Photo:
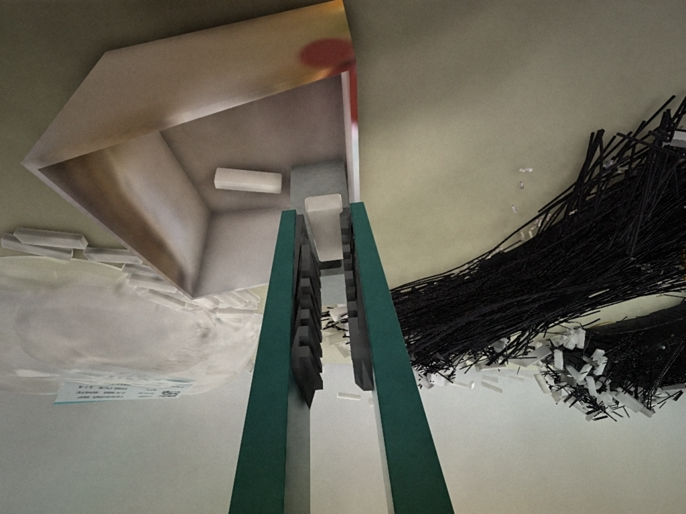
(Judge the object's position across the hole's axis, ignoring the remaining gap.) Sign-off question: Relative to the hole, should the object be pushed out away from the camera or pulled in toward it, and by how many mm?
Out away from the camera, 2.1 mm
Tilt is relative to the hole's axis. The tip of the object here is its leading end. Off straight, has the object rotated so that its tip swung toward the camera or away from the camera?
Away from the camera
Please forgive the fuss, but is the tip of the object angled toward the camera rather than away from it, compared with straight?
No
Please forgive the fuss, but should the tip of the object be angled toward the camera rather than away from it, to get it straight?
Yes
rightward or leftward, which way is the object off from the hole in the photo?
rightward
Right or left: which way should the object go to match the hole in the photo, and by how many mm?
Left, 3.0 mm
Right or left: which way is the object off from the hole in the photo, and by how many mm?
Right, 3.0 mm
